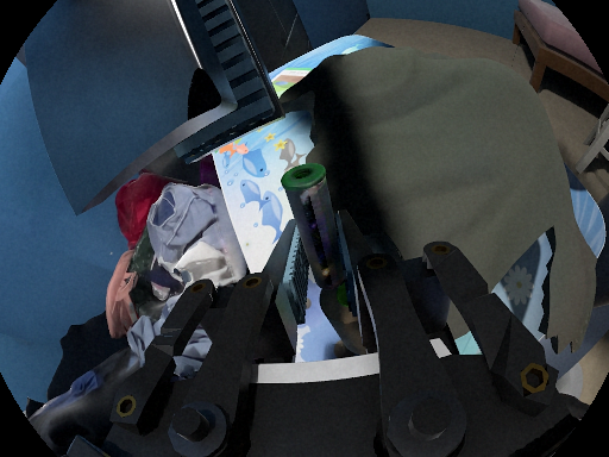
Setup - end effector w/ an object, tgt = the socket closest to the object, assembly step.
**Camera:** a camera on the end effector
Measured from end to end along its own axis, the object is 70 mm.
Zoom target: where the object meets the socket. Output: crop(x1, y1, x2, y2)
crop(260, 160, 450, 350)
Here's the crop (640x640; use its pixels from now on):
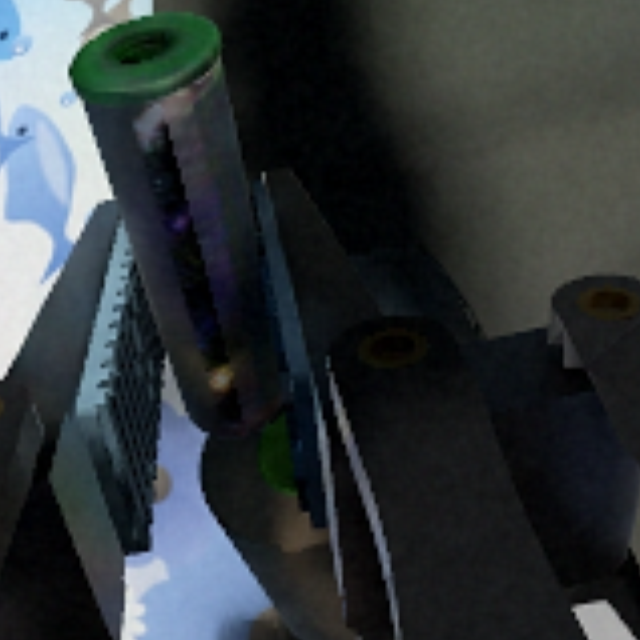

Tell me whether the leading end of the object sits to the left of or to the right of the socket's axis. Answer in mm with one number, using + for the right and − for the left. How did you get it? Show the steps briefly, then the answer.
Leading end at (235, 399), socket at (309, 444)
Gap along the axis ≈ 12.2 mm
Pushed straight in, it lands at (255, 438)
Its miss has a component of 46.4 px to the left
Scale that way ≈ 5.4 px/mm
Offset = 46.4 / 5.4 = 8.6 mm
Answer: -8.6

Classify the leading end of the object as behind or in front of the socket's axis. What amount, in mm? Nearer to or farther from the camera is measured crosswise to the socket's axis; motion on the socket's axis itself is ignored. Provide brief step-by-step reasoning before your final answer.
Leading end at (235, 399), socket at (309, 444)
Gap along the axis ≈ 12.2 mm
Pushed straight in, it lands at (255, 438)
Its miss has a component of 27.9 px away from the viewer
Scale that way ≈ 4.1 px/mm
Offset = 27.9 / 4.1 = 6.8 mm
Answer: Behind, 6.8 mm

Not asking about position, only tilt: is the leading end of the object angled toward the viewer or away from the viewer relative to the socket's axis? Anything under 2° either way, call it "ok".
Away

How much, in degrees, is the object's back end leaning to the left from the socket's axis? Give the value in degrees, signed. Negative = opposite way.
-9

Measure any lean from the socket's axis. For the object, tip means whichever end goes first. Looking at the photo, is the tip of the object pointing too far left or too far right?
It's pointing too far left.
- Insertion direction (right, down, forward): [0.38, 0.75, 0.54]
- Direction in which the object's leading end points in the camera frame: [0.22, 0.75, 0.62]
